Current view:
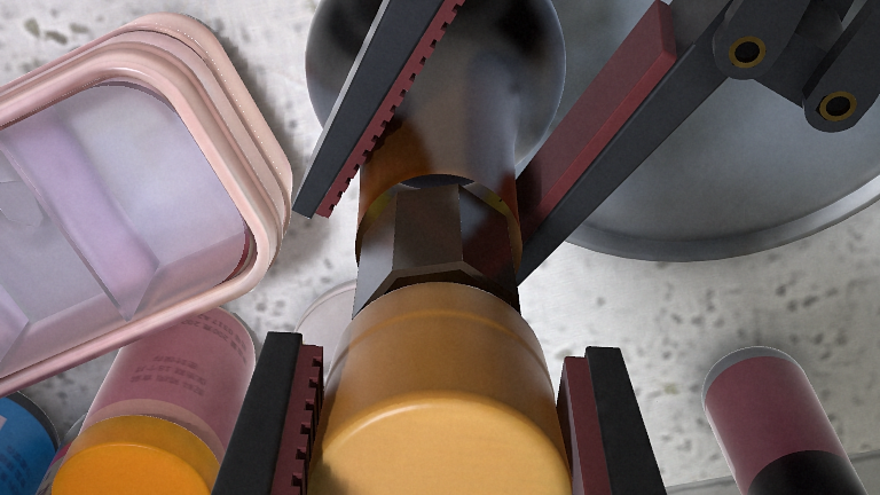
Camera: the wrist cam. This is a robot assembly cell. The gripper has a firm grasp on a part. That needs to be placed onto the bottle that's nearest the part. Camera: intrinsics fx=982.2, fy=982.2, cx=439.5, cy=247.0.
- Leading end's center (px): (438, 377)
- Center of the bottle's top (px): (439, 339)
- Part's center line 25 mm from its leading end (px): (438, 478)
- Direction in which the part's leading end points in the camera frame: [0.00, -0.40, 0.92]
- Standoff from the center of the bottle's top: 7 mm
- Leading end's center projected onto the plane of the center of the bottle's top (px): (438, 352)
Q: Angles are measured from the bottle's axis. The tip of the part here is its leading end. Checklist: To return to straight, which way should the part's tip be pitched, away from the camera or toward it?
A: The tip should be pitched 4° toward the camera.
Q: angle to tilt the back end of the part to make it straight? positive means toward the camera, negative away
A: -4°
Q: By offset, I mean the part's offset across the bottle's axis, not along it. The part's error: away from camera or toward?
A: Away from the camera.
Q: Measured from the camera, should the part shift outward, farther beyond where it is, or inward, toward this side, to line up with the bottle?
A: Inward
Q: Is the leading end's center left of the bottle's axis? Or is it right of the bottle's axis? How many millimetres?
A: 0 mm
